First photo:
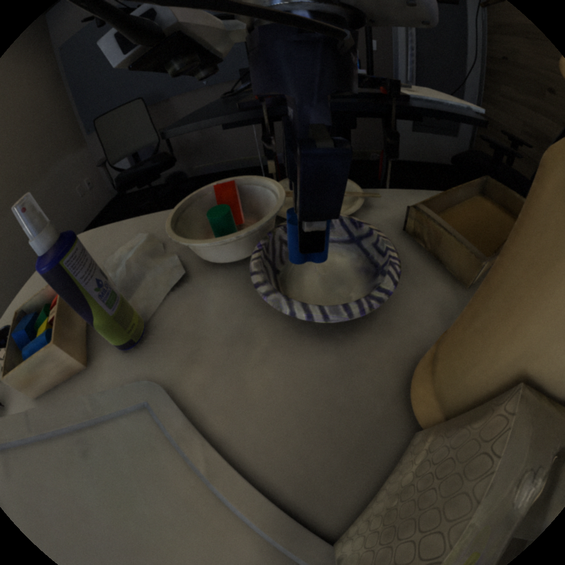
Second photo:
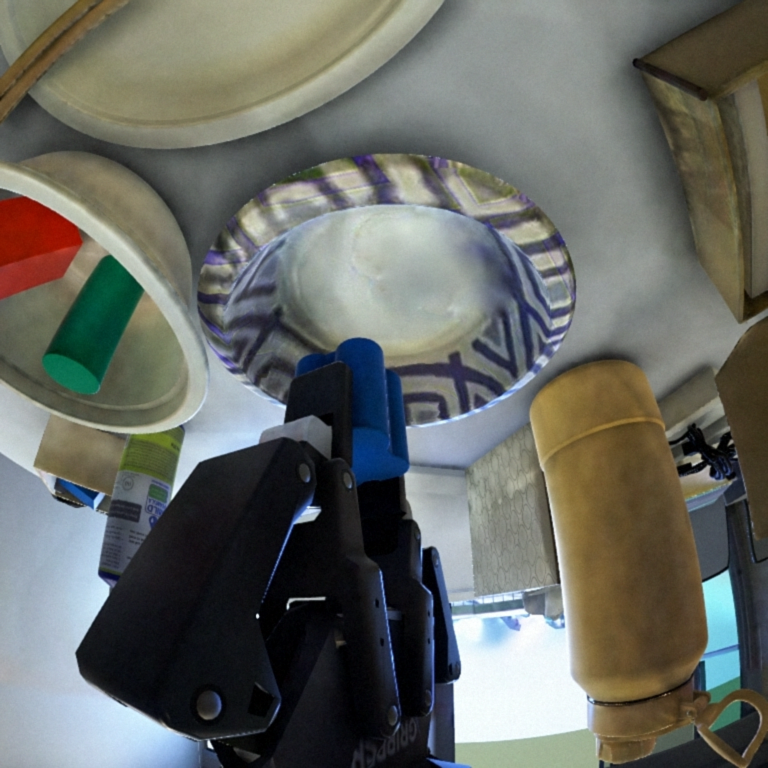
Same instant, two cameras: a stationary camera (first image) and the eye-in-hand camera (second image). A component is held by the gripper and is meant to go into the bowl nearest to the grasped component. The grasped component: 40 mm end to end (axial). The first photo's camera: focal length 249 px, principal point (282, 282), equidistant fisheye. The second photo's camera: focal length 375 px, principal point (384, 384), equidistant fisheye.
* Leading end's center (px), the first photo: (307, 252)
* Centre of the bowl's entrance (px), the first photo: (325, 252)
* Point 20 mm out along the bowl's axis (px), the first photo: (325, 236)
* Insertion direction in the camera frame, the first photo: [0.12, 0.64, 0.75]
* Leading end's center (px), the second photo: (349, 376)
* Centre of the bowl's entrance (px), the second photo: (387, 350)
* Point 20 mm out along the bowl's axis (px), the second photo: (389, 393)
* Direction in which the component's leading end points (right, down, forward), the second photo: [-0.05, -0.75, 0.66]
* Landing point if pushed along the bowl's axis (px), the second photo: (349, 365)
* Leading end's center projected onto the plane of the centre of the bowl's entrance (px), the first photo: (307, 256)
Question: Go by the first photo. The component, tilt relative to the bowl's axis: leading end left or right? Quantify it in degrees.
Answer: Left, 4°
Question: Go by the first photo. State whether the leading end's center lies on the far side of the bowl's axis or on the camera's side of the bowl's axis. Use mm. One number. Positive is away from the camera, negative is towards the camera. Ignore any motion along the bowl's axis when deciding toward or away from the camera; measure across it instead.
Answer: -5
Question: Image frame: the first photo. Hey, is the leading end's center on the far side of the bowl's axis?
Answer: No
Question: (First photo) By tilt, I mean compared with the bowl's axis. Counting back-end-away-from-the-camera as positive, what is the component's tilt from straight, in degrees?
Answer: 7 degrees
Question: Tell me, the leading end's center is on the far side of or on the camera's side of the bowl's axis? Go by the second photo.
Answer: Far side
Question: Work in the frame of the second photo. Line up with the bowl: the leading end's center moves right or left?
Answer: Right
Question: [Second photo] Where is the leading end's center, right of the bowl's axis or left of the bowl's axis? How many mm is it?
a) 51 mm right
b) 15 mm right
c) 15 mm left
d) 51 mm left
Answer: c
